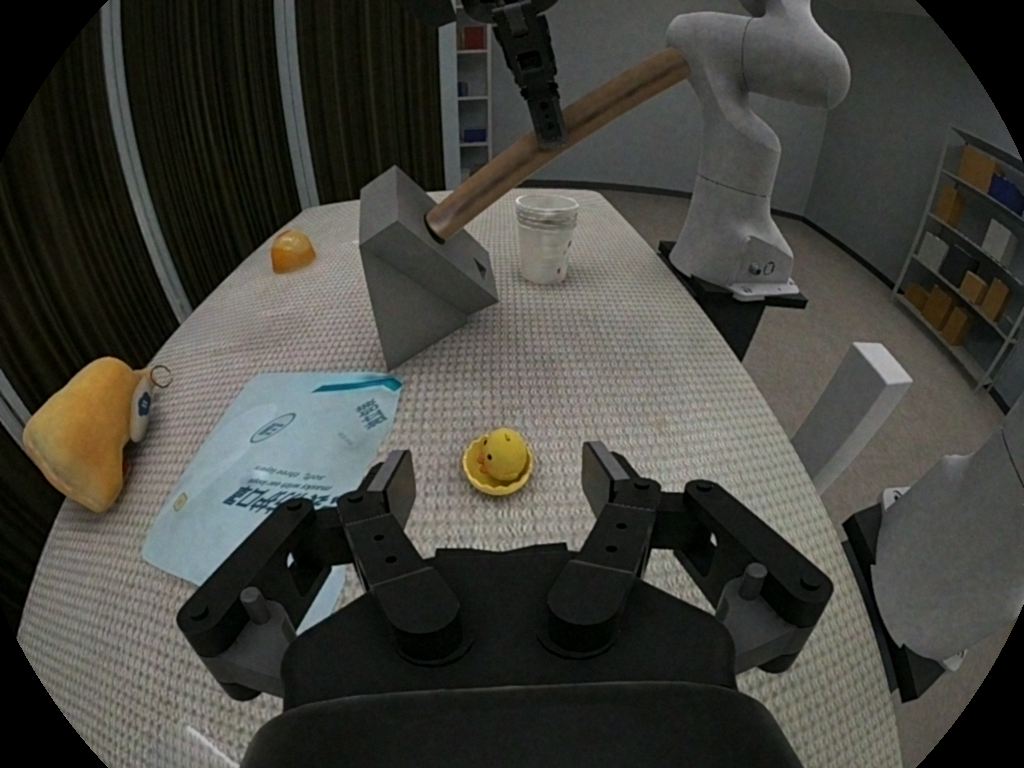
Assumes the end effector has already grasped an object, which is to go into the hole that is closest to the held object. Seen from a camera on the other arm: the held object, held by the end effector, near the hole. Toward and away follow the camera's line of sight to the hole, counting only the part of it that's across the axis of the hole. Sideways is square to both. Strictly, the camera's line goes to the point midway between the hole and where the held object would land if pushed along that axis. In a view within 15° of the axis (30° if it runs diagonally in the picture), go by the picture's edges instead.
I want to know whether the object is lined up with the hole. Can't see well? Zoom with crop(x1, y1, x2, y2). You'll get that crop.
crop(370, 120, 560, 310)
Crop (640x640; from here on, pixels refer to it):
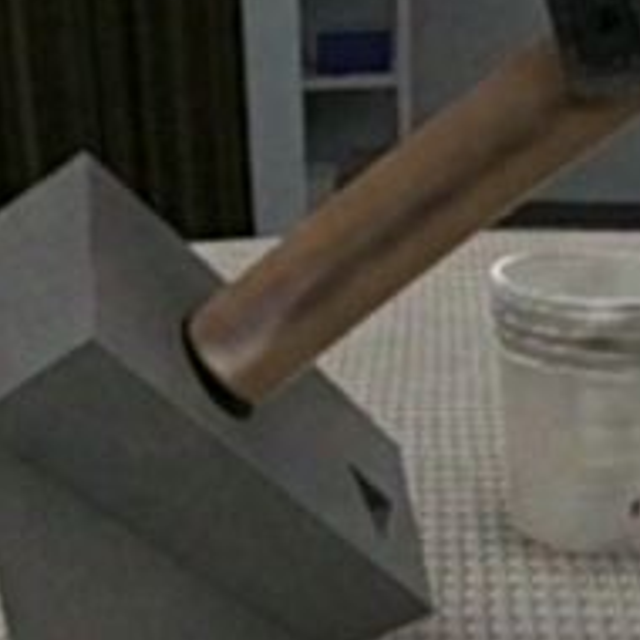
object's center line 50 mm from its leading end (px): (378, 236)

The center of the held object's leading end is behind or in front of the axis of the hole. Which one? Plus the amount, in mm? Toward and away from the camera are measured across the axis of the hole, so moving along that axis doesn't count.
Unclear from this view: somewhere between 2 mm in front and 8 mm behind. I'd look again from closer, or from another side.
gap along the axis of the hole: 3 mm
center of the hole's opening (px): (218, 367)
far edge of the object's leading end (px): (244, 351)
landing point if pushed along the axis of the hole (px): (217, 366)
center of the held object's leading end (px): (226, 361)
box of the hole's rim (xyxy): [180, 314, 253, 420]
